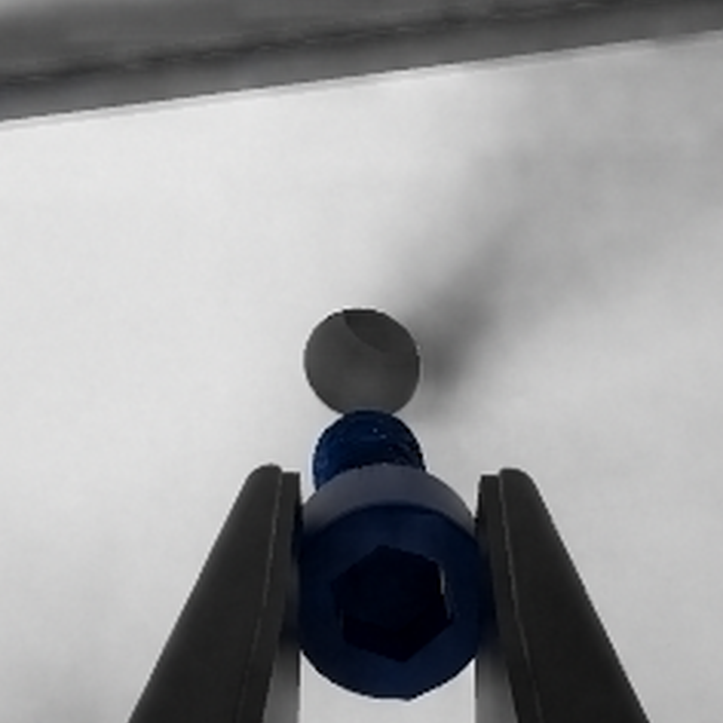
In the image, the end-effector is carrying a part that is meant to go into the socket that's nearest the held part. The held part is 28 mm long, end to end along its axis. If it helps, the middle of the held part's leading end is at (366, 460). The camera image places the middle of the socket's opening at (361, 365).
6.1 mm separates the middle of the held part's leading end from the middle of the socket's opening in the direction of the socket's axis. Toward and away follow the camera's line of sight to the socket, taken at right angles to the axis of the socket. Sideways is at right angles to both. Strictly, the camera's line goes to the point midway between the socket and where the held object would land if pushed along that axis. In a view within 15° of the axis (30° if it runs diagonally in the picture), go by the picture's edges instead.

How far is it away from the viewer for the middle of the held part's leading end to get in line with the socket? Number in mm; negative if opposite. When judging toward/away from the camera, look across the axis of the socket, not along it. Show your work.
Leading end at (366, 460), socket at (361, 365)
Gap along the axis ≈ 6.1 mm
Pushed straight in, it lands at (381, 427)
Its miss has a component of 48.3 px away from the viewer
Scale that way ≈ 11.8 px/mm
Offset = 48.3 / 11.8 = 4.1 mm
Answer: -4.1

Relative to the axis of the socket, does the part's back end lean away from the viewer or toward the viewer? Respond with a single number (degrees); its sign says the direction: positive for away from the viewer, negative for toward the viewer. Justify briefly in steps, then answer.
Leading end at (366, 460)
20 mm back along its center line: (383, 556)
If it were straight, that would be at (310, 588)
The difference has a component of 55.8 px toward the viewer
At about 13.62 px/mm, that's 55.8 / 13.62 = 4.1 mm
Its back end leans asin(4.1 / 20) = 12° that way, so its leading end points away from the viewer
Answer: -12

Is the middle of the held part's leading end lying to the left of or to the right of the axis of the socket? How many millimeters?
3.4 mm right

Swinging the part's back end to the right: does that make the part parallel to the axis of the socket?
no

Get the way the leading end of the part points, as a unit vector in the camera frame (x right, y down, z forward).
[-0.03, -0.15, 0.99]

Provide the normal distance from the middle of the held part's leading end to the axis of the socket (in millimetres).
5.3
